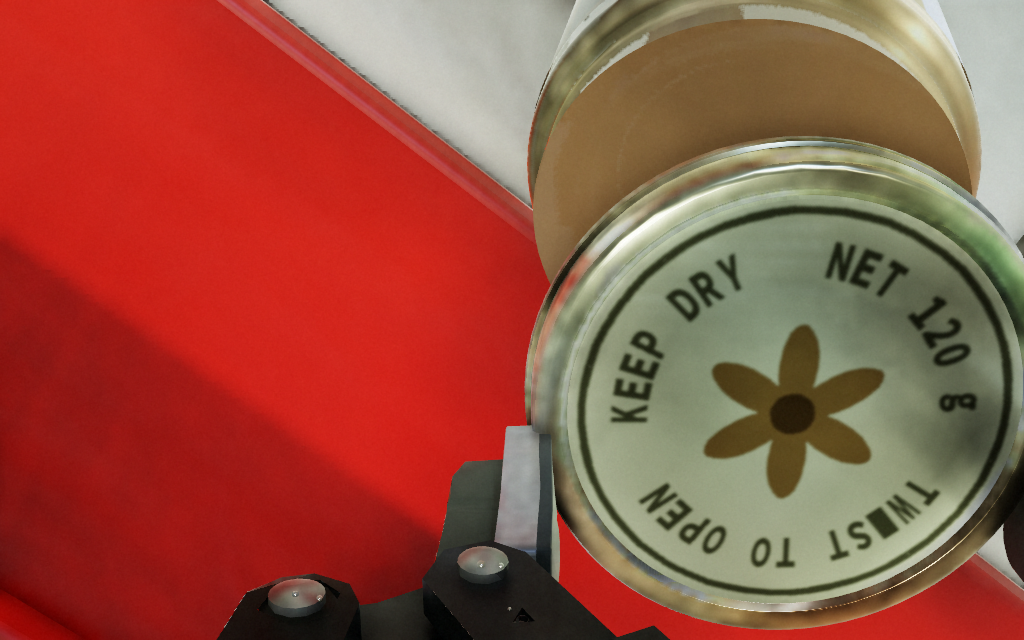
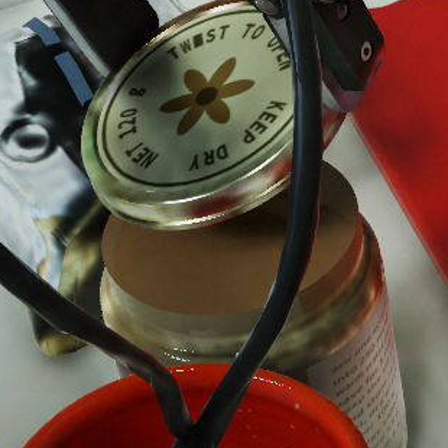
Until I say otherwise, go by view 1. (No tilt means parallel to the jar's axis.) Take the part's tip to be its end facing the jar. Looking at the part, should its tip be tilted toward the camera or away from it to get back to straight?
toward
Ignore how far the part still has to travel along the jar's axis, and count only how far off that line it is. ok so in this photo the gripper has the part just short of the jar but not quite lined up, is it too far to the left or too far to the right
too far to the right
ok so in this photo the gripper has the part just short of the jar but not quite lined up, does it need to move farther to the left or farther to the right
farther to the left
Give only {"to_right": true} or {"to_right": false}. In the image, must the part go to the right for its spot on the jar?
{"to_right": false}
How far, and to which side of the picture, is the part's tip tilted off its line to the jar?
10° to the left
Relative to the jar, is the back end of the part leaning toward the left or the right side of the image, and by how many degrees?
Toward the right side, 10 degrees
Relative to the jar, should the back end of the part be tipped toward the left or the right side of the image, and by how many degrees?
Toward the left side, 10 degrees
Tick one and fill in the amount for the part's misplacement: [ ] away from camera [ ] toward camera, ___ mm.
Away from camera, 13.1 mm
